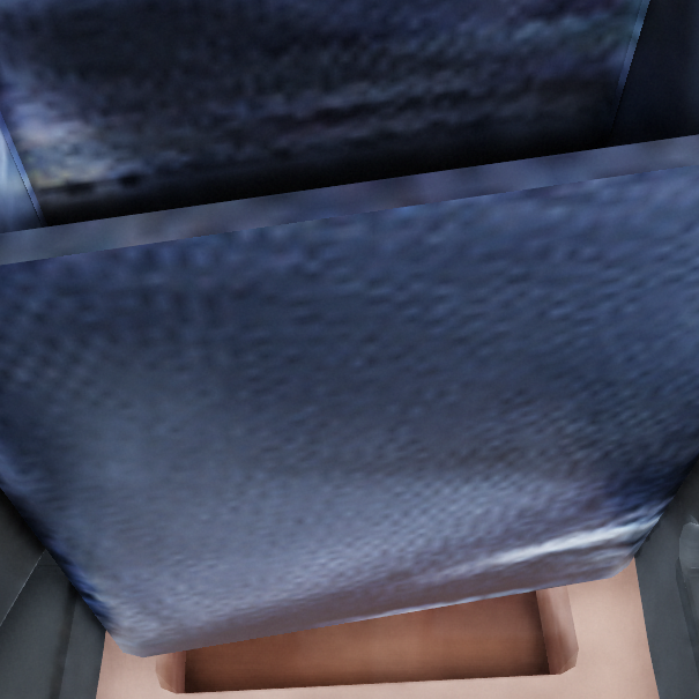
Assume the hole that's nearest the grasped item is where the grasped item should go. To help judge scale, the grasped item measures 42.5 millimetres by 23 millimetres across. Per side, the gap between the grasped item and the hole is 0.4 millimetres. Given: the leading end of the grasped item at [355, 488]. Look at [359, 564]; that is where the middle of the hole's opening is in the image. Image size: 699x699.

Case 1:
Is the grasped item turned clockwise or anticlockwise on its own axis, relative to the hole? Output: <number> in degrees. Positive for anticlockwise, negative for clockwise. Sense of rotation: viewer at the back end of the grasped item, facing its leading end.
6.7

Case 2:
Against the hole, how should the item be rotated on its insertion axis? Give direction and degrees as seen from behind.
Clockwise 6.7°

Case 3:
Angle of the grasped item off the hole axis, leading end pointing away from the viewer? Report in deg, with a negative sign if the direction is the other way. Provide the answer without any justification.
-3.4

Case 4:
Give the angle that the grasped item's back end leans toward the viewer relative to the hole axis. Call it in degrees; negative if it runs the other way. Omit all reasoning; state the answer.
-3.4

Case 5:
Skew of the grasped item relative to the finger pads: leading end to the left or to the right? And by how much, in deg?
0.0°

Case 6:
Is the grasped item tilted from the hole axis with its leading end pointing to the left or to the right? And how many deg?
Left, 0.9°

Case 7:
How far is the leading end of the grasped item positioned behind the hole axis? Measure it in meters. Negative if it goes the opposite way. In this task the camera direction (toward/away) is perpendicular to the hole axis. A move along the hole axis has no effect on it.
0.0004

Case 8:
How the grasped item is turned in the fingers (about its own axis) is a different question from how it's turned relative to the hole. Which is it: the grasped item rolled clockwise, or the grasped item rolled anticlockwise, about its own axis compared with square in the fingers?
Anticlockwise

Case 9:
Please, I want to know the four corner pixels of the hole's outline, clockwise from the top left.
[166, 470], [540, 449], [583, 673], [153, 695]

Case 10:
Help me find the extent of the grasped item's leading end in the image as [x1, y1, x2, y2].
[112, 343, 635, 665]

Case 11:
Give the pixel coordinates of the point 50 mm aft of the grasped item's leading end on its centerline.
[351, 32]

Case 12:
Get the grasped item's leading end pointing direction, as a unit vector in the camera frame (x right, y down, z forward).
[0.04, 0.61, 0.79]

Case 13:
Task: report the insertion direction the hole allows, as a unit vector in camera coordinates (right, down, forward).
[0.06, 0.57, 0.82]

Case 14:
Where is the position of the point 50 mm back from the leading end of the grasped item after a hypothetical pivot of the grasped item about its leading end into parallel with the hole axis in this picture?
[337, 79]

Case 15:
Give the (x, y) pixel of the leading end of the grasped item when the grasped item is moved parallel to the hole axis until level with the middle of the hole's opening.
[358, 560]

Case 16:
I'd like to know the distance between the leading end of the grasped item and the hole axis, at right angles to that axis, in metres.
0.0004 m
